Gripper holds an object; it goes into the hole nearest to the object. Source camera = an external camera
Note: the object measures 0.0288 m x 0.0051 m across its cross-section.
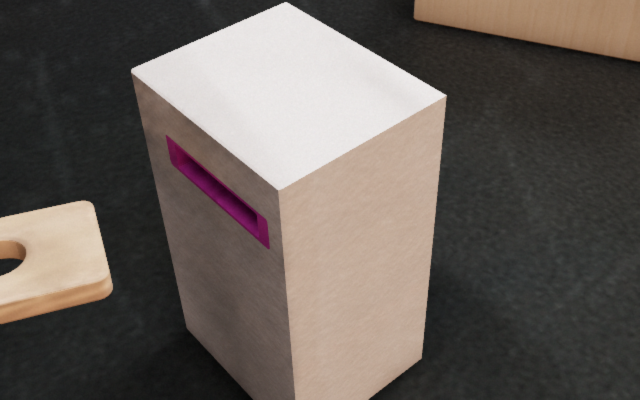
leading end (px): (103, 244)
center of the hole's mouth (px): (215, 189)
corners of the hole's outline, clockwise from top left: (174, 144), (256, 214), (259, 239), (178, 168)
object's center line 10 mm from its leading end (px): (54, 255)
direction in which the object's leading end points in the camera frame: [0.93, -0.22, 0.28]
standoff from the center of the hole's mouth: 25.8 mm
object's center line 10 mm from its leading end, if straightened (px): (59, 268)
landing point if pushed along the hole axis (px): (206, 189)
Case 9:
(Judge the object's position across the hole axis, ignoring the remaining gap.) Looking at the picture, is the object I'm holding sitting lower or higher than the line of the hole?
higher
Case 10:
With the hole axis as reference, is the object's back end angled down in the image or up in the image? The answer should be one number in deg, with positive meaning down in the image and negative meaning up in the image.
-16.0
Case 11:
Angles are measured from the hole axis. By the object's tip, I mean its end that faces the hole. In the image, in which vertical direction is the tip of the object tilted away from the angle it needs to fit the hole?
Down
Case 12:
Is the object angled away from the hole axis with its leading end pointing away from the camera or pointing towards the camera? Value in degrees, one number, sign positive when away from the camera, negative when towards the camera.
-11.7
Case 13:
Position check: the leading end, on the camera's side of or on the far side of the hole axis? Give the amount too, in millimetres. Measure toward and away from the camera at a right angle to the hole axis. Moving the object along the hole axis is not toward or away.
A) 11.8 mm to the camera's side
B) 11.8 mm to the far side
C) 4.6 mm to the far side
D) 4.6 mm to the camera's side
C
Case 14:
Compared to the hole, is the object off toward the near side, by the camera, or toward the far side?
Toward the far side, 4.6 mm.
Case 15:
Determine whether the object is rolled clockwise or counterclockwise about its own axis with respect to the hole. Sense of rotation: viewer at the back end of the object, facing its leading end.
counterclockwise
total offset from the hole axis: 4.7 mm
